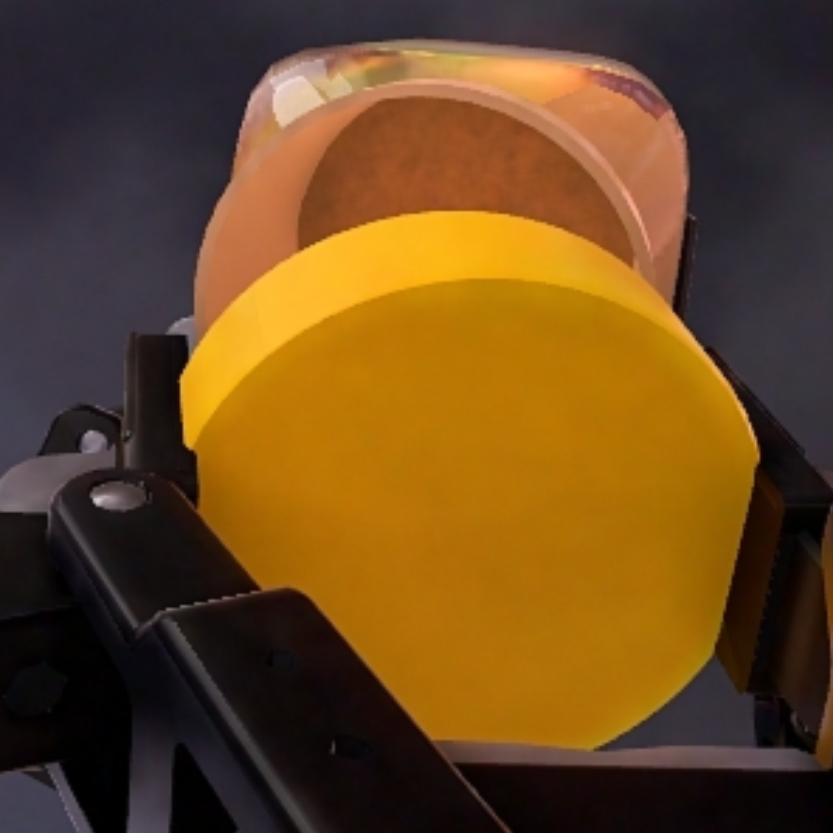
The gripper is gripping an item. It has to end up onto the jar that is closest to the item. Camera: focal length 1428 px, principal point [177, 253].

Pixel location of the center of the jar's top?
[415, 315]
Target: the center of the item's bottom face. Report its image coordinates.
[435, 467]
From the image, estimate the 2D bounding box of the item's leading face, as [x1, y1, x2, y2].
[160, 210, 711, 689]
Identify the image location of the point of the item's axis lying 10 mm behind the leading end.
[453, 520]
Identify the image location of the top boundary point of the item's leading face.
[457, 210]
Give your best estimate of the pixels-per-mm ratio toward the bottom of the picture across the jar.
8.4
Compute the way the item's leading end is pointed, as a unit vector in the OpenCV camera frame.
[-0.01, -0.39, 0.92]
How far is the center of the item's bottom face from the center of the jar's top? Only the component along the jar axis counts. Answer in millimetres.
Can't tell exactly when looking along the axis: roughly 10 to 28 mm. A look from the side would help.
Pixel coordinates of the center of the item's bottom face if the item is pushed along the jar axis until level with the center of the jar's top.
[450, 429]
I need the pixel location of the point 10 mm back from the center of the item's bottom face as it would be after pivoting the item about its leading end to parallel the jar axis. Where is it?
[424, 496]
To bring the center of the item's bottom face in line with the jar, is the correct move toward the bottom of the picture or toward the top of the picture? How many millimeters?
13.4 mm up
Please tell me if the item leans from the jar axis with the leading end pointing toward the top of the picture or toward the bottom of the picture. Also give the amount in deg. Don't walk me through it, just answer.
13.9° up
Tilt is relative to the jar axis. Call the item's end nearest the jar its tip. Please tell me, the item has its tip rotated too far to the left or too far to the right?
Too far to the left.
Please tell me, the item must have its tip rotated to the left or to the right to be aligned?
To the right.
